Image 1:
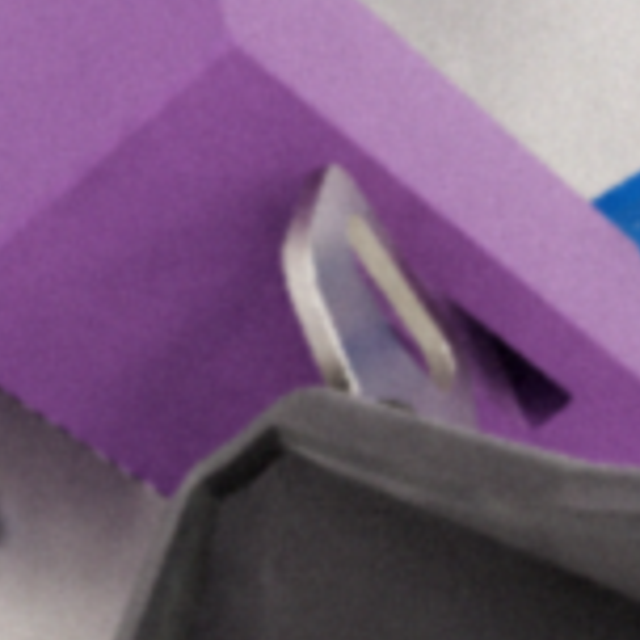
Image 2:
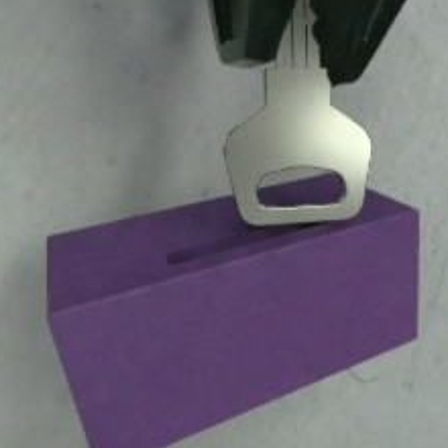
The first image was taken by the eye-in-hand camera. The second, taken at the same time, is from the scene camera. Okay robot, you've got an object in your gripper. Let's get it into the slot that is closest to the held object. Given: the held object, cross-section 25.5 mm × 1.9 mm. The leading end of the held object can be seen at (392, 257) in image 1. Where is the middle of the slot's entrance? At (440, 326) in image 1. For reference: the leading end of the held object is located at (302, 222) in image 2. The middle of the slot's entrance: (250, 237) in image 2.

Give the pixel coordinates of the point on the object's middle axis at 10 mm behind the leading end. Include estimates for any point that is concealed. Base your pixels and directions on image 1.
(389, 352)
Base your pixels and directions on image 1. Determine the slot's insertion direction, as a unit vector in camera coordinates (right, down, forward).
[-0.21, -0.53, 0.82]
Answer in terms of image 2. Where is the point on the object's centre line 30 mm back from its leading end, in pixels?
(296, 39)
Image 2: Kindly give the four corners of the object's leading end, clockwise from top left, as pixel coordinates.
(241, 226), (356, 217), (360, 219), (243, 227)
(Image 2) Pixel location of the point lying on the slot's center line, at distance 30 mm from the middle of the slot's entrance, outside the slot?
(225, 49)
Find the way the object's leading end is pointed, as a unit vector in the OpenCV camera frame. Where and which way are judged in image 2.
[0.03, 0.99, 0.15]
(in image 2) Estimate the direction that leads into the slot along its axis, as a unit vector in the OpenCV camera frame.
[0.07, 0.92, 0.37]
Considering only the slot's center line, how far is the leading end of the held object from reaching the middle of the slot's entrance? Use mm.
1 mm
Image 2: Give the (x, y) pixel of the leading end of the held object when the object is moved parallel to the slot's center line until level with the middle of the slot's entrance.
(302, 229)
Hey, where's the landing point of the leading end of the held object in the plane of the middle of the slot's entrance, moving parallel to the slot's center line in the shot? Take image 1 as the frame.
(388, 246)
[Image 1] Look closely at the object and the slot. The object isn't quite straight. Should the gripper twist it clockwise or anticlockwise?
anticlockwise
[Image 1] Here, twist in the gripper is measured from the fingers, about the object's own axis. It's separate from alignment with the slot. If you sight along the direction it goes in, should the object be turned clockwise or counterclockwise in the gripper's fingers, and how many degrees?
Counterclockwise, 15 degrees
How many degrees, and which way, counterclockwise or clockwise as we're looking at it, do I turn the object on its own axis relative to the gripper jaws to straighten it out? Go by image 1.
15 degrees counterclockwise
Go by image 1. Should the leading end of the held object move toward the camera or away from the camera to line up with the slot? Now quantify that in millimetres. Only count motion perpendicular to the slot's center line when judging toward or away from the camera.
away, 9 mm
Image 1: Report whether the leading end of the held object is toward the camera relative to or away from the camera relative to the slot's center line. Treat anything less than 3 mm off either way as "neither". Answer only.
toward
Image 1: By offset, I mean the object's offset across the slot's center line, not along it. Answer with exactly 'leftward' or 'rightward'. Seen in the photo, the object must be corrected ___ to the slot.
rightward
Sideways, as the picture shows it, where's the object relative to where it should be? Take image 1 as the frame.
Too far left
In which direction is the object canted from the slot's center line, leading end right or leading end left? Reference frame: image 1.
right
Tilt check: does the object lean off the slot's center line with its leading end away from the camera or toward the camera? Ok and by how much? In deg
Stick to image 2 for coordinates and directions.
toward, 13°
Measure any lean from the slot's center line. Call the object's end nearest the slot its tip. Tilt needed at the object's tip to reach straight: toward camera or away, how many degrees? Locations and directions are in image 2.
Away, 13°
